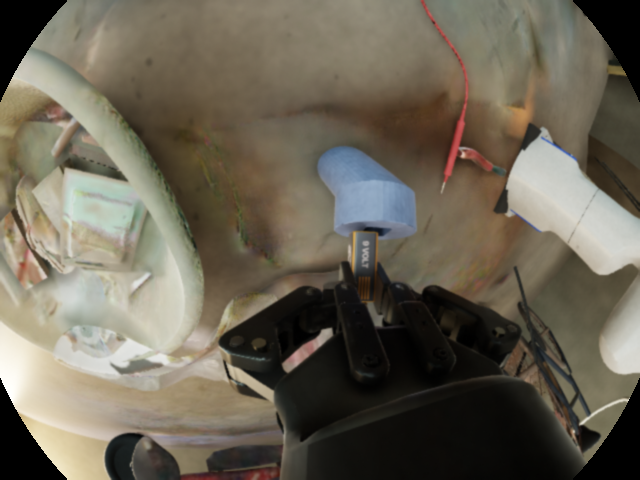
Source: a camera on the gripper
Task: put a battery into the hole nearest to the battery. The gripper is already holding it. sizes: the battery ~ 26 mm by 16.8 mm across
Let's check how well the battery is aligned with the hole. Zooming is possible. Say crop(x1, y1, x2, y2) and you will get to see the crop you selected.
crop(310, 200, 430, 320)
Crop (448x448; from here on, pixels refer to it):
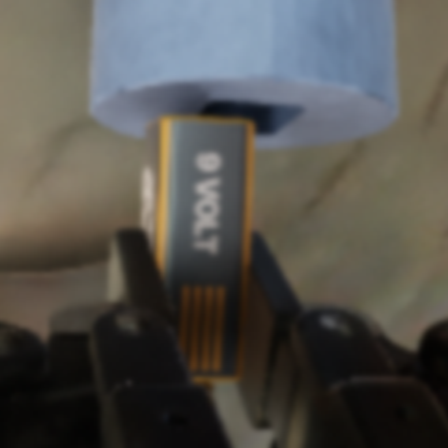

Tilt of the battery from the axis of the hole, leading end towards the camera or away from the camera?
Towards

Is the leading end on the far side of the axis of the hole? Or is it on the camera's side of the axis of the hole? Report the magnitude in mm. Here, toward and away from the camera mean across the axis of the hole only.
Unclear from this view: somewhere between 12.0 mm to the camera's side and 2.0 mm to the far side. I'd look again from closer, or from another side.

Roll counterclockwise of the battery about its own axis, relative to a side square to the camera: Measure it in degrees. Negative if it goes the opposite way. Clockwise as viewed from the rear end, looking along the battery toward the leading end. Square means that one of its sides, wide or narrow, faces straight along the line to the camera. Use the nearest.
-9.9

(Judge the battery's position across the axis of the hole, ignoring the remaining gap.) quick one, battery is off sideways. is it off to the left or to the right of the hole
to the left

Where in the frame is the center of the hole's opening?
(243, 119)

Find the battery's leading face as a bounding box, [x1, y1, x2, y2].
[143, 115, 258, 128]

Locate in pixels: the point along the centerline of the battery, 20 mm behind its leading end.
(192, 232)

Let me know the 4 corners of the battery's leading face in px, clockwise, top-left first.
(143, 125), (160, 115), (258, 119), (226, 128)

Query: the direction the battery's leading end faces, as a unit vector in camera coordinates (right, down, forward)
[0.04, -1.00, 0.04]

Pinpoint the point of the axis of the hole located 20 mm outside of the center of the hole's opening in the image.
(241, 222)

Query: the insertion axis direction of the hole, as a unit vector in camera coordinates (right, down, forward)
[0.06, -0.98, 0.18]

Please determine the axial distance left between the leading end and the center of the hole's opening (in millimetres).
2.9

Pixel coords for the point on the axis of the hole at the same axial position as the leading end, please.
(243, 134)

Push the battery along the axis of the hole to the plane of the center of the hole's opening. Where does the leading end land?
(197, 107)

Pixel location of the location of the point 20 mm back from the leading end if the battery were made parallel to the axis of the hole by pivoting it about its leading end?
(193, 231)

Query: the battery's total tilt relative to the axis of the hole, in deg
8.2
